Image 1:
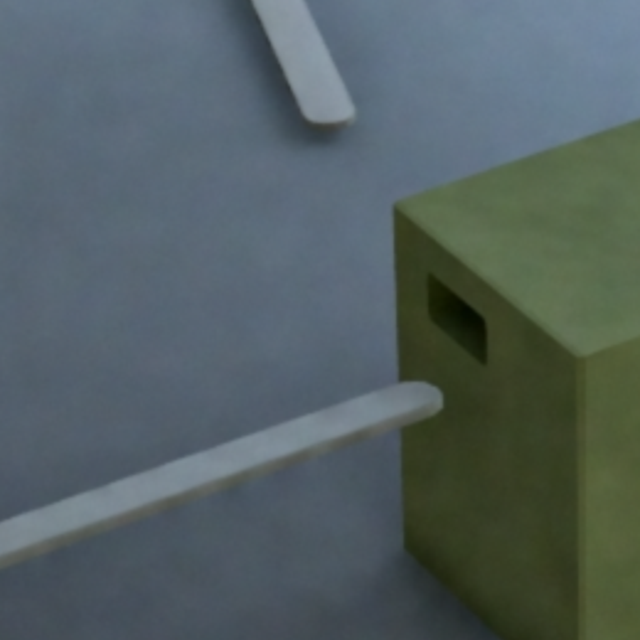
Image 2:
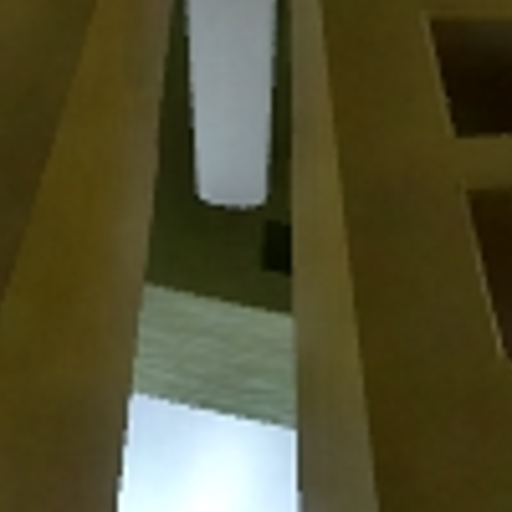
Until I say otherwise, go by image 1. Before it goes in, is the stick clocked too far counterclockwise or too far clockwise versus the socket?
counterclockwise
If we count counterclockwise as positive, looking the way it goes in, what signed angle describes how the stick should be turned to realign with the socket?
-9°
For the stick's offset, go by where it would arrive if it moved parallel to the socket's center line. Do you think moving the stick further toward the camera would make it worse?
Yes
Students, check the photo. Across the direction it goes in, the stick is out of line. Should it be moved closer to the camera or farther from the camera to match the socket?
Farther
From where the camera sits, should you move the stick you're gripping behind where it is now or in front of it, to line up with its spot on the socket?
Behind
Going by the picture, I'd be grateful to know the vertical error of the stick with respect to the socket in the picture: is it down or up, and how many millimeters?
Down, 5.9 mm
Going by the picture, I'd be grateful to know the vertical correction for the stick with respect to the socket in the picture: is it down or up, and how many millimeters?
Up, 5.9 mm
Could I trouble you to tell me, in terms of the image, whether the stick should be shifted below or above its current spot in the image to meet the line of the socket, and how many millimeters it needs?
Above, 5.9 mm
